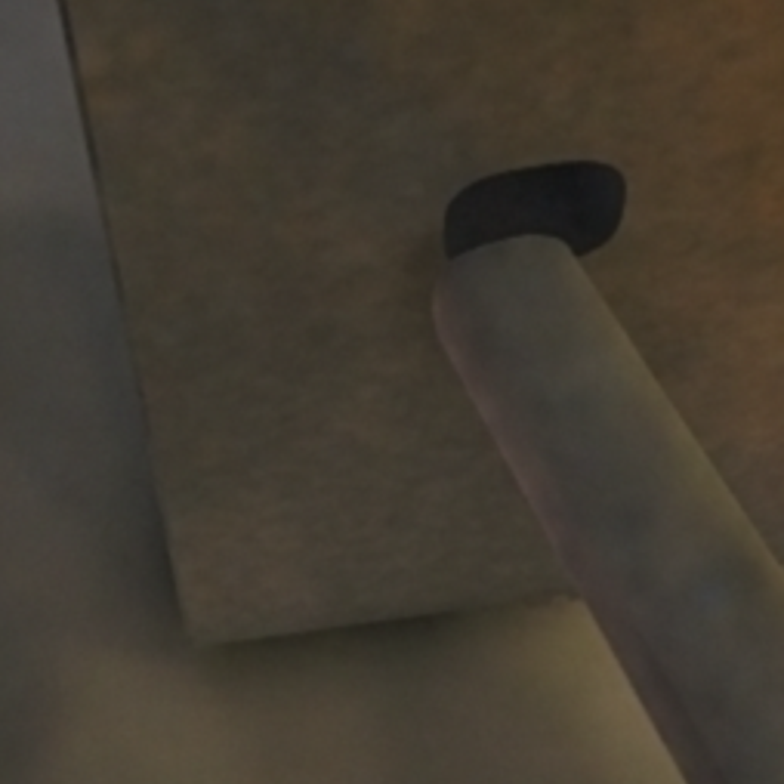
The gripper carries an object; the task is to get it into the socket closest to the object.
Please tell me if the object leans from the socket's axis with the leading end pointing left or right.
left

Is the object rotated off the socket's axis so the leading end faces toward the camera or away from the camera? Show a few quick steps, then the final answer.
If it were straight, the object would be seen about 55° from end-on
It's seen about 43° from end-on
Its rear end leans 55 - 43 = 12° toward the camera, so its leading end points away from the camera
Answer: away

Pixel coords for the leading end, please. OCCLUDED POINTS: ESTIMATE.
[498, 284]

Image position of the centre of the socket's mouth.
[533, 218]

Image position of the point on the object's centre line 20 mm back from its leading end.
[607, 466]

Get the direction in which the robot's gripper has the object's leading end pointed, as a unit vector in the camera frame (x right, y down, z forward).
[-0.20, -0.62, 0.76]

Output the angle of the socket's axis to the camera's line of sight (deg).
54°

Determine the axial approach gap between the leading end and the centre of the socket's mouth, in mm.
5.3 mm

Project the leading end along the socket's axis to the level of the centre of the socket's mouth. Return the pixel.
[482, 227]
